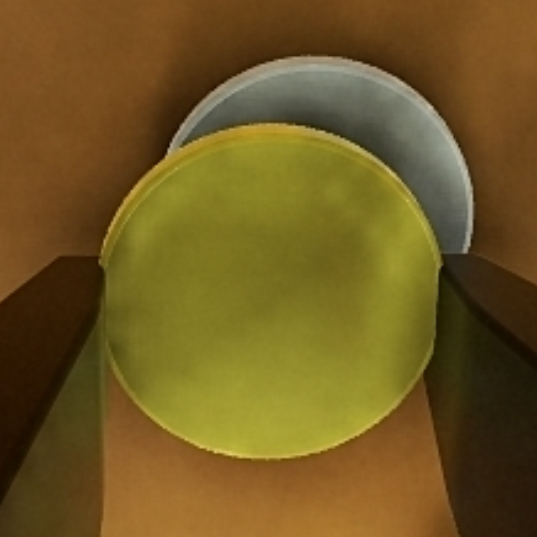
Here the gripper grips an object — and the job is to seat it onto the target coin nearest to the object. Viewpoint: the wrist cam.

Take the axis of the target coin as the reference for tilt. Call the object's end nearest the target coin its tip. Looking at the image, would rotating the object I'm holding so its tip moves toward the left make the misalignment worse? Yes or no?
Yes

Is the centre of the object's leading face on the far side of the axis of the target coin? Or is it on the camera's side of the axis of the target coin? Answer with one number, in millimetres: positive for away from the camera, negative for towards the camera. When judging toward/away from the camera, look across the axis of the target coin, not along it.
2.5

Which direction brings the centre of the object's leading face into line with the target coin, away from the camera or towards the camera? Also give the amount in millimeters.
towards, 2.5 mm
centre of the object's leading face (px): [267, 286]
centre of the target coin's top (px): [313, 219]
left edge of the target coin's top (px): [154, 231]
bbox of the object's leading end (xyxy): [97, 122, 436, 439]
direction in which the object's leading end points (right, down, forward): [-0.02, -0.26, 0.96]
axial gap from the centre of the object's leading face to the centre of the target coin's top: 8.6 mm
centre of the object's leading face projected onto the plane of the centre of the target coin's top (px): [266, 249]
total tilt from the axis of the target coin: 4°
